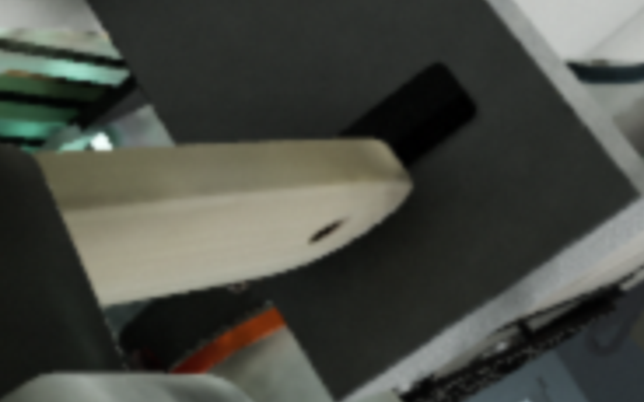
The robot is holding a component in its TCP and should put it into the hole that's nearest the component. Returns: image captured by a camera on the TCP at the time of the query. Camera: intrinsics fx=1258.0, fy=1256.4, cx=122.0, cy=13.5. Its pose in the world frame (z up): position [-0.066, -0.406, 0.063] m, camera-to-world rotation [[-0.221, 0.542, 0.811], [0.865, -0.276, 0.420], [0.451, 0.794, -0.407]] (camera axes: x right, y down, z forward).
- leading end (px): (365, 203)
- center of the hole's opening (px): (386, 139)
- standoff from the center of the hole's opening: 2 mm
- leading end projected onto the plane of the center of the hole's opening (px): (370, 203)
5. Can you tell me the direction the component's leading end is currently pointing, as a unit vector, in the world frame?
[0.59, 0.81, -0.01]
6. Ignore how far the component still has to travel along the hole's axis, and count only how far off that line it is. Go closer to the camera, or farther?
Closer.
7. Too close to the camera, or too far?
Too far.
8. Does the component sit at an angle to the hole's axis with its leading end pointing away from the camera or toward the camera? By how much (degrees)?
4 degrees toward
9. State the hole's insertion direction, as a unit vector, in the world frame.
[0.67, 0.74, 0.00]
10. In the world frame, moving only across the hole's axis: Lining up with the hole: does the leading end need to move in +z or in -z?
-z
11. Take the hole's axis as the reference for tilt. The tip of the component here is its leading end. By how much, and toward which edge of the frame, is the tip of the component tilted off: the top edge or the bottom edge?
4° toward the top edge
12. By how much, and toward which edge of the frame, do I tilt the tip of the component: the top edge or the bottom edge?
4° toward the bottom edge
